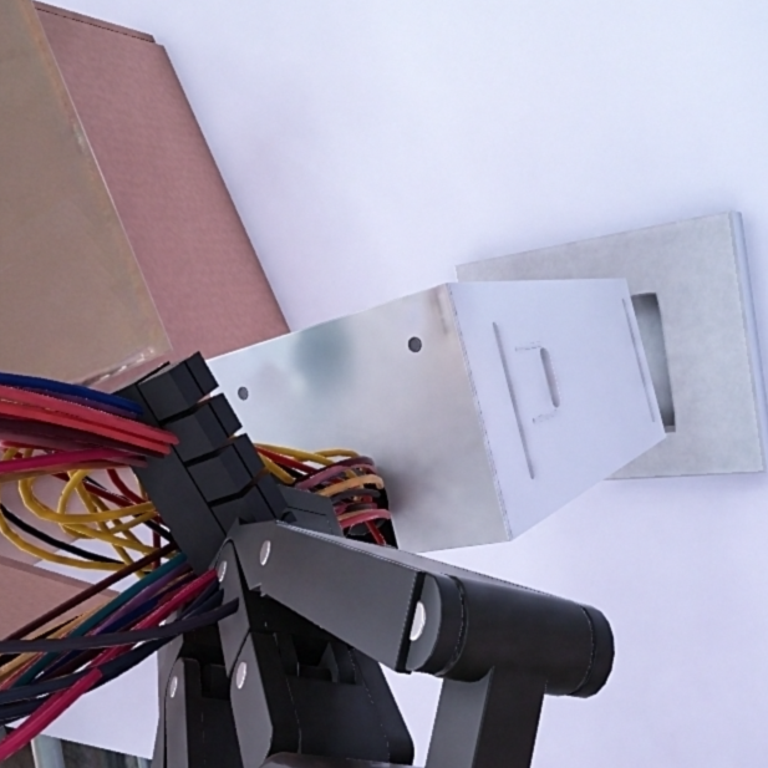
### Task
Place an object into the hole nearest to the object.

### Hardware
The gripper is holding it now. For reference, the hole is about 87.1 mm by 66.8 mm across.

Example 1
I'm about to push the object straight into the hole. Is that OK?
No. Turn the object 6° clockwise, as seen from its rear end. Move the object 13.3 mm farther from the camera. Then push it straight in.
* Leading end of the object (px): (547, 380)
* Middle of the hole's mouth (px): (578, 372)
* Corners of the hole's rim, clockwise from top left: (488, 318), (657, 291), (677, 431), (507, 444)
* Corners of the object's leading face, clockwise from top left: (443, 330), (625, 278), (666, 437), (478, 471)
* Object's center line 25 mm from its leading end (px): (524, 387)
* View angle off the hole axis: 20°
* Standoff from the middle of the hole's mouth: 75.3 mm
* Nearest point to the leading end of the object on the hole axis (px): (519, 392)
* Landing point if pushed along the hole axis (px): (602, 362)
